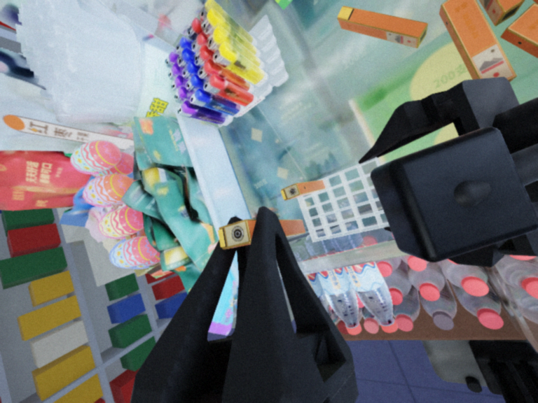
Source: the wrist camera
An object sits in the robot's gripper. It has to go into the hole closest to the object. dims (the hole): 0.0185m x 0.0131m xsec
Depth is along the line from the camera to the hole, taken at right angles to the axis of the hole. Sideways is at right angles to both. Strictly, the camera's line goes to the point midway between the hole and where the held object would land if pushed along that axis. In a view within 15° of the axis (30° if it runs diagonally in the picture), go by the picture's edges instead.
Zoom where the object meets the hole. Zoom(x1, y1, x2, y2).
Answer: zoom(270, 180, 370, 280)
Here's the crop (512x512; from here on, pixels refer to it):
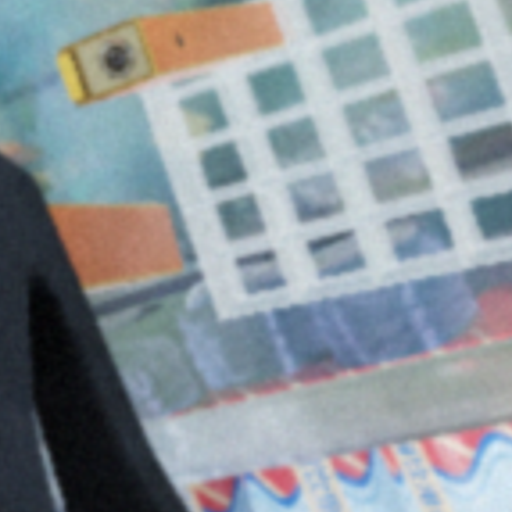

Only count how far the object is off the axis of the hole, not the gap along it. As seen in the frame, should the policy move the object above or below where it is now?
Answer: Above

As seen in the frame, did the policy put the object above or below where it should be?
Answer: Below

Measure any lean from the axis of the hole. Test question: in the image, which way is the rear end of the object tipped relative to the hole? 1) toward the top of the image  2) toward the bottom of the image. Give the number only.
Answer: 1

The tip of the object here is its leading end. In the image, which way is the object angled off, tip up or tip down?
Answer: Tip down

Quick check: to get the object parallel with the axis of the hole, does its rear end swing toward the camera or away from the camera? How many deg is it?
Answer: Away, 11°

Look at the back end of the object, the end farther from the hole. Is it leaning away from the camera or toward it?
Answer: Toward it

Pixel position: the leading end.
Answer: (126, 249)

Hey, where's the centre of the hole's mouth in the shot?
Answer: (282, 151)

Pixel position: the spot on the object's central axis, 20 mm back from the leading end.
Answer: (77, 254)

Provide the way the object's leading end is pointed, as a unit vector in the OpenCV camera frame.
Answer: [0.47, 0.08, 0.88]

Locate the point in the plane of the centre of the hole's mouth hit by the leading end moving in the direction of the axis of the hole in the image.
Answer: (286, 163)
